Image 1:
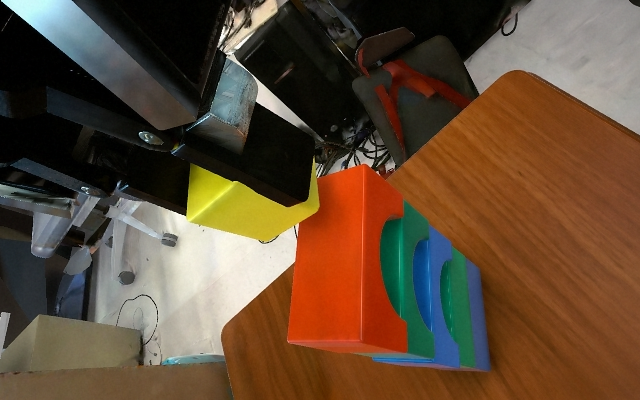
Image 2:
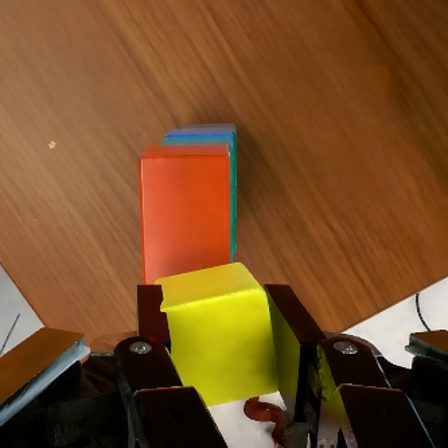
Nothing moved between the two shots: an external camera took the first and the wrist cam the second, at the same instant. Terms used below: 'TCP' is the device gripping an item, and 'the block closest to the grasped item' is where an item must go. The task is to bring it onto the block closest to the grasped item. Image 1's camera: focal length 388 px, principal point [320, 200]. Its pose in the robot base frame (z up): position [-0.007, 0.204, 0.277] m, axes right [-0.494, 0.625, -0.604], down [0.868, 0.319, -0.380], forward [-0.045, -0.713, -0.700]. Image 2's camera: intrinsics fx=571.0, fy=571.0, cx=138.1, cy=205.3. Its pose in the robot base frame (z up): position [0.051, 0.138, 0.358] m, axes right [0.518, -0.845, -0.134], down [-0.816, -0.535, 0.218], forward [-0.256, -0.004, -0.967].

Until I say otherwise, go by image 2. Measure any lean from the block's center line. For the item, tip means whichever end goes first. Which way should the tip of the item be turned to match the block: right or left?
Right
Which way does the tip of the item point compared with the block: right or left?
Left
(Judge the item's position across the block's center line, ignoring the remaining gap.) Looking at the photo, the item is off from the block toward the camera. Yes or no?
No
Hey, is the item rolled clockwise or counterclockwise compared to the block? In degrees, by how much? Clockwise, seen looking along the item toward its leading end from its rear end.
Counterclockwise, 9 degrees
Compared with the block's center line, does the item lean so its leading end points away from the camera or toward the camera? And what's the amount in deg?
Away, 6 degrees
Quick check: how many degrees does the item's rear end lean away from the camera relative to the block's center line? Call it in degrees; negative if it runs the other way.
-6
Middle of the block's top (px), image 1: [326, 249]
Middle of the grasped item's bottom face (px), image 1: [289, 190]
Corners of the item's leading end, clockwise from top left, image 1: [263, 173], [313, 135], [321, 211], [265, 244]
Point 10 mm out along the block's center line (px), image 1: [308, 240]
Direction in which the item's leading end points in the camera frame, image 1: [0.73, 0.27, 0.63]
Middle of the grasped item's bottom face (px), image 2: [205, 314]
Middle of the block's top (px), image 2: [185, 246]
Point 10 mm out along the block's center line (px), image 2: [183, 255]
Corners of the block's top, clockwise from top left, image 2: [137, 155], [230, 154], [231, 331], [144, 329]
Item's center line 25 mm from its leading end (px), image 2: [219, 344]
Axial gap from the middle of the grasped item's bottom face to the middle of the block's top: 14 mm
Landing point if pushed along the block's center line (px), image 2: [206, 296]
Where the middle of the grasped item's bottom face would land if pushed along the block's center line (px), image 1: [314, 206]
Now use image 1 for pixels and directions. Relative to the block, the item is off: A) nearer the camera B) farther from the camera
B
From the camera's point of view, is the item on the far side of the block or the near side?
The far side
